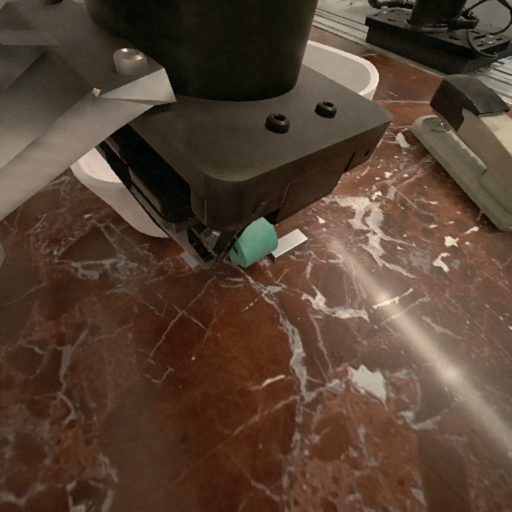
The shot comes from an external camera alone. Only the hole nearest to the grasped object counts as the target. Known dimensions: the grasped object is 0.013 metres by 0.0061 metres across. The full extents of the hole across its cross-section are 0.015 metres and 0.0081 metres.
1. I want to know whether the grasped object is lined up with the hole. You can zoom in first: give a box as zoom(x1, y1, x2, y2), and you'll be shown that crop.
zoom(160, 200, 260, 300)
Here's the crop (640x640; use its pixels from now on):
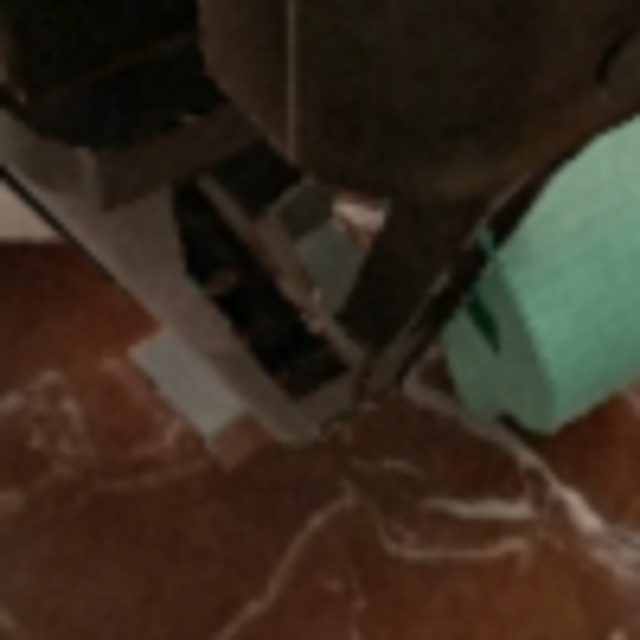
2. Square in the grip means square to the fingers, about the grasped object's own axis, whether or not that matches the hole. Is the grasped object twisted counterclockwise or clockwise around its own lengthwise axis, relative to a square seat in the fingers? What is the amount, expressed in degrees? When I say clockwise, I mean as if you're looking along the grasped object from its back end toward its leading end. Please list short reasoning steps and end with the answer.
Across its leading end, its midline runs from (332, 234) to (412, 307)
Square in the fingers, that would run from (330, 229) to (413, 312)
So it's rolled about 8° counterclockwise
So: 8° counterclockwise
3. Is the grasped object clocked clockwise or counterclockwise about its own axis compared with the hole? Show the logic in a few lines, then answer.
Across its leading end, its midline runs from (332, 234) to (412, 307)
Matched to the hole, that would run from (329, 226) to (413, 314)
So it's rolled about 13° counterclockwise
So: Counterclockwise
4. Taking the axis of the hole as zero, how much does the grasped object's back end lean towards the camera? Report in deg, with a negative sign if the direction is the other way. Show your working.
If it were straight, the grasped object would be seen about 80° from end-on
It's seen about 76° from end-on
Its back end leans 80 - 76 = 4° closer to the camera, so its leading end points farther from the camera
So: 4
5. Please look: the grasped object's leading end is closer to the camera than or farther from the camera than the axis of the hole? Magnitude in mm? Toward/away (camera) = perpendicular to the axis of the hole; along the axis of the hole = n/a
Hard to tell from this view: somewhere between 1.0 mm closer and 11.0 mm farther. I'd look again from closer, or from another side.
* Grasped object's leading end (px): (371, 270)
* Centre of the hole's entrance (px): (457, 282)
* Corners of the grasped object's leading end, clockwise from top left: (324, 215), (405, 288), (417, 325), (339, 253)
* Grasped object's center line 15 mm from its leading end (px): (248, 361)
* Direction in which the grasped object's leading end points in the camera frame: [0.73, -0.60, 0.33]
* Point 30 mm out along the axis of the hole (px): (181, 438)
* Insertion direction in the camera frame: [0.82, -0.49, 0.28]
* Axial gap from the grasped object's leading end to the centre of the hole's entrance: 6.2 mm
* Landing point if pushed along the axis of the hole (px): (425, 240)
